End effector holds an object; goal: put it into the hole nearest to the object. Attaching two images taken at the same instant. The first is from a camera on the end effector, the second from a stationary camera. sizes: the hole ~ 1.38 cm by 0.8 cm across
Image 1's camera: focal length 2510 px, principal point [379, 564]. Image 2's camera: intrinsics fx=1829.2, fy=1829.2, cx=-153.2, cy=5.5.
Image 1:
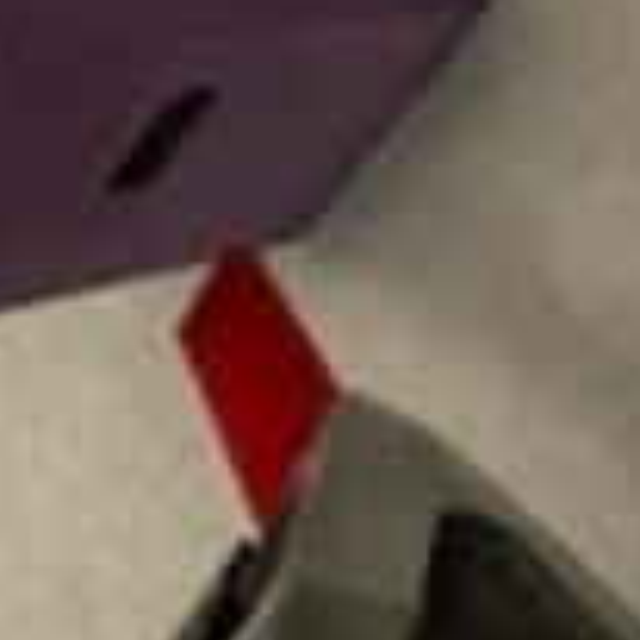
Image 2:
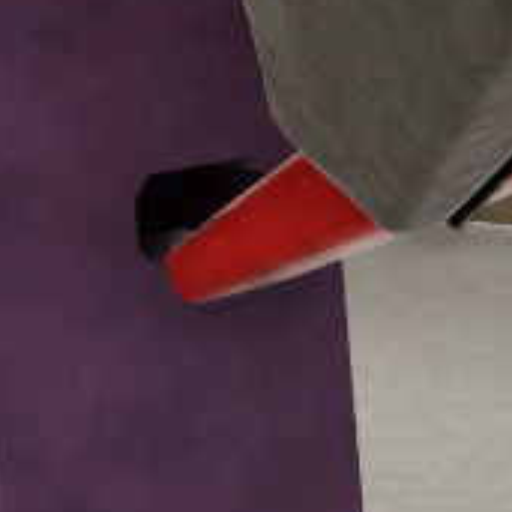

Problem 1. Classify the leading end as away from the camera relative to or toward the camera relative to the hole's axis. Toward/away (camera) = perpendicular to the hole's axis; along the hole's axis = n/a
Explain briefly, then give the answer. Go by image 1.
Image 1: leading end at [212, 288], hole at [161, 140]
Image 2: leading end at [221, 267], hole at [205, 211]
Let g be the gap along the axis, d the offset away from image 1's camera, and s the offset to the right in image 1
s ≈ -5.2 mm
In image 1 it looks 13.3 mm out along the axis: 0.93 g + 0.36 d = 13.3
In image 2 it looks 4.0 mm across the axis (down is positive): 0.98 d + 0.21 s = 4.0
Solving: g = 12.3 mm, d = 5.2 mm
Answer: Away
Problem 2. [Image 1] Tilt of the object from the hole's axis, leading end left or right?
Right
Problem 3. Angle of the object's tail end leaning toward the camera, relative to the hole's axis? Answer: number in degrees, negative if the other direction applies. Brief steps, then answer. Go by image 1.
If it were straight, the object would be seen about 72° from end-on
It's seen about 48° from end-on
Its tail end leans 72 - 48 = 24° toward the camera, so its leading end points away from the camera
Answer: 24
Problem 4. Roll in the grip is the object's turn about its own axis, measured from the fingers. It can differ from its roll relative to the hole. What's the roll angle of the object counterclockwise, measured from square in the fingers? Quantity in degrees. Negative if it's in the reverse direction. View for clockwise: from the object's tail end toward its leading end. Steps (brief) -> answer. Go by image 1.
Across its leading end, its midline runs from [183, 335] to [242, 239]
Square in the fingers, that would run from [179, 335] to [245, 240]
So it's rolled about 4° counterclockwise
Answer: 4
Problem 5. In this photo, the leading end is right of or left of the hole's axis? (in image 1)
Left
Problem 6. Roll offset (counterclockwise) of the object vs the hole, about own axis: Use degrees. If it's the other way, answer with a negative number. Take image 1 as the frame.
2
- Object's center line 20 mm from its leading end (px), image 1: [291, 437]
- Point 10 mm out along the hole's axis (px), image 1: [228, 219]
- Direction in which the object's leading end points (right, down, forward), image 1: [-0.39, -0.72, 0.57]
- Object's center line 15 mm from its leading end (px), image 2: [340, 203]
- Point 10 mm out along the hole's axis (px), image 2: [278, 226]
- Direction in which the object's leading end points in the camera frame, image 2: [-0.39, 0.42, 0.82]
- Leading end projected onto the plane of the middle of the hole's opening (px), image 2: [135, 245]
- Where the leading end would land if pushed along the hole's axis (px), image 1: [132, 192]
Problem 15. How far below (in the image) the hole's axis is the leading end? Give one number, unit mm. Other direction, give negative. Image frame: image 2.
4.2
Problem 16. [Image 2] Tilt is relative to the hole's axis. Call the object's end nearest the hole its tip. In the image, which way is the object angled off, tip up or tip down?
Tip down
